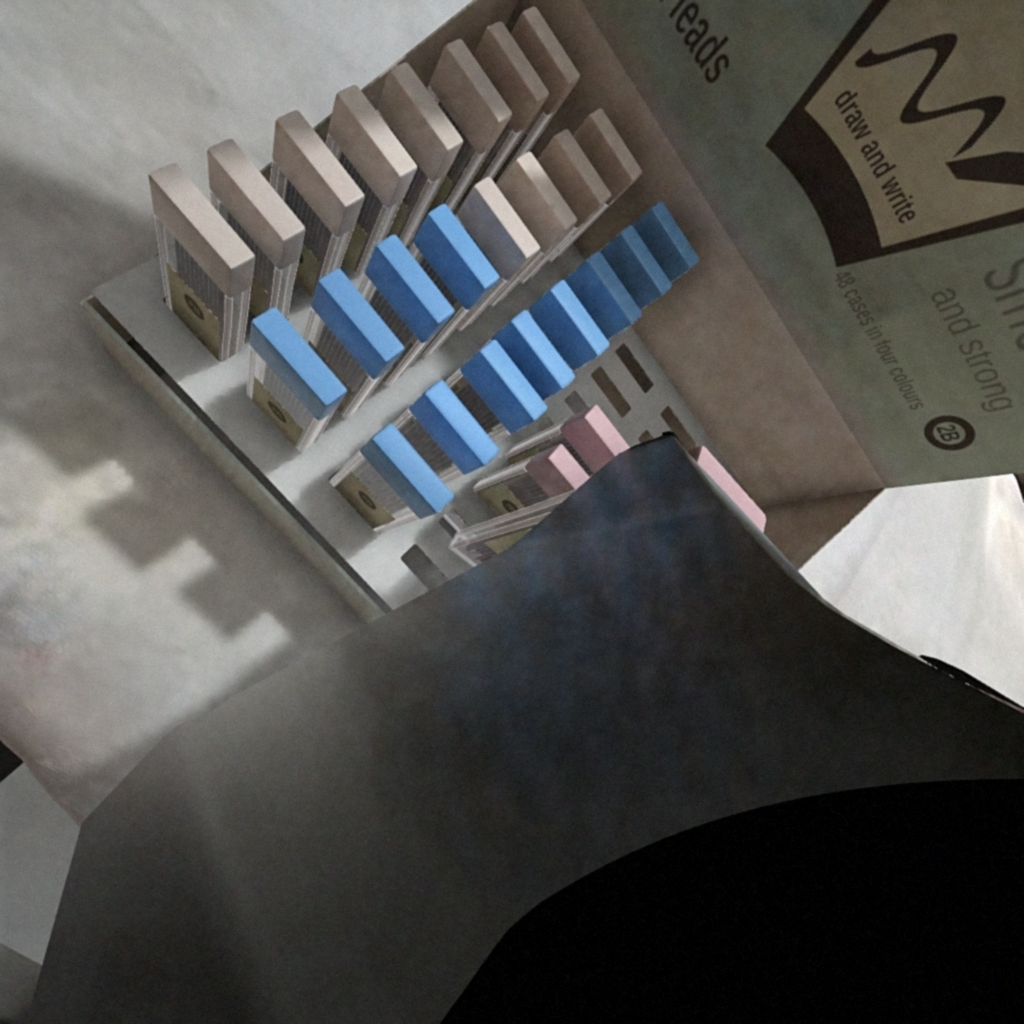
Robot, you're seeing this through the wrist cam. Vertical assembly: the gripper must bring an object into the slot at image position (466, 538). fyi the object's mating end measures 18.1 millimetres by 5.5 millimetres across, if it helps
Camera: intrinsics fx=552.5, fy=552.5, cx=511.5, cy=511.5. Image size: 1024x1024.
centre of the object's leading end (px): (477, 559)
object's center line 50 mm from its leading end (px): (621, 522)
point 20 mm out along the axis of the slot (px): (499, 532)
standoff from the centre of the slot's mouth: 6.1 mm
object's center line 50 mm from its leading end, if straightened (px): (591, 547)
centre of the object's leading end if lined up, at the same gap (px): (475, 536)
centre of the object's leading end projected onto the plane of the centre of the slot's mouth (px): (468, 560)
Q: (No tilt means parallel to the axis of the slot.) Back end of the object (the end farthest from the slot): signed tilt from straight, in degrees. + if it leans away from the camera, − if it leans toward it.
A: 9.5°
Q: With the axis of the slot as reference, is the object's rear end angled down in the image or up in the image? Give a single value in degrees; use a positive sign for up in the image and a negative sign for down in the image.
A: 4.0
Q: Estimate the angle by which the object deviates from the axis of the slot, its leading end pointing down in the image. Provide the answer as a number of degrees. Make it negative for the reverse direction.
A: 4.0
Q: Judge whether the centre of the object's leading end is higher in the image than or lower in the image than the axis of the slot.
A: lower
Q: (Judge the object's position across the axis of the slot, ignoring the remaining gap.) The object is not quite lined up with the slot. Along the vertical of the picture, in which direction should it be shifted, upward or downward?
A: Upward
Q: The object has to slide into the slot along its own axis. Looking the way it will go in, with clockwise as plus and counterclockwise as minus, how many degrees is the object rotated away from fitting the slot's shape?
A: -11.8°
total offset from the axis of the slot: 6.0 mm
